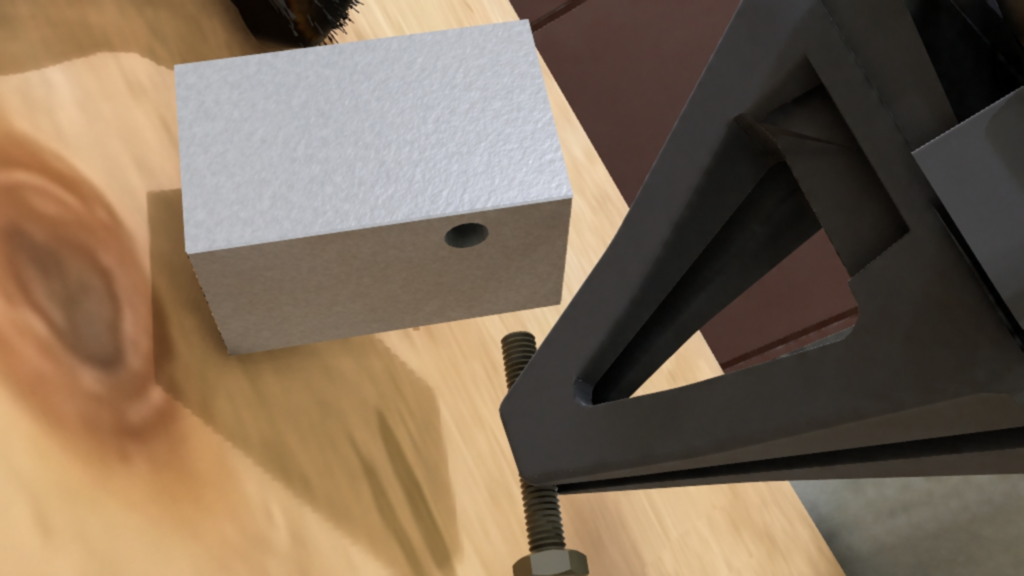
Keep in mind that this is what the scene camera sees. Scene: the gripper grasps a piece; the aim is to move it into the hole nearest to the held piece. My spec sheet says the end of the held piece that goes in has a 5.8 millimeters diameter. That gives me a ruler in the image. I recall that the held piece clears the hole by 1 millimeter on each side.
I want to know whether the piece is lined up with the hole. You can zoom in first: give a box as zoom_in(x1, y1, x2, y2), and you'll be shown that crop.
zoom_in(350, 160, 580, 390)
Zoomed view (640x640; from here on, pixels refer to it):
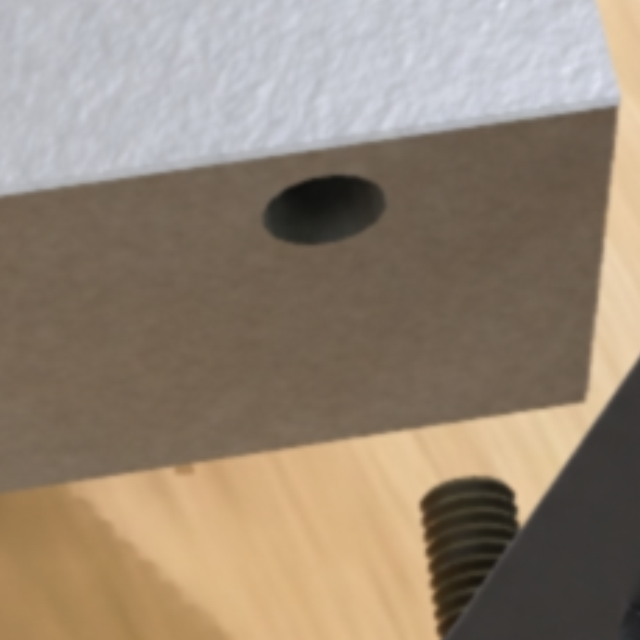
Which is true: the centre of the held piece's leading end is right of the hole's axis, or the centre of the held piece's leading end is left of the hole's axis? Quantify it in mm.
5.0 mm right
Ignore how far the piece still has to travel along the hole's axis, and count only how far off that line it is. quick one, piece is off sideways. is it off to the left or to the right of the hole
to the right
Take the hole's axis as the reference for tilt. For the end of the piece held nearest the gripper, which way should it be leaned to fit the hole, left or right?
right
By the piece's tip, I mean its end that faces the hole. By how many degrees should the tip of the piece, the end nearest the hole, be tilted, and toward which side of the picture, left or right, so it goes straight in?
3.5° to the left
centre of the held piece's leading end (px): (466, 494)
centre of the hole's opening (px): (324, 210)
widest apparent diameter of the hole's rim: 127 px
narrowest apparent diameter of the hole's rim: 66 px
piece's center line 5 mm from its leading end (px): (477, 570)
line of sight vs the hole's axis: 58.1°
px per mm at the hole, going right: 15.9
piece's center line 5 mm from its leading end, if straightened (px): (481, 568)
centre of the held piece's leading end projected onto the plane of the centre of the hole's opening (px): (403, 196)
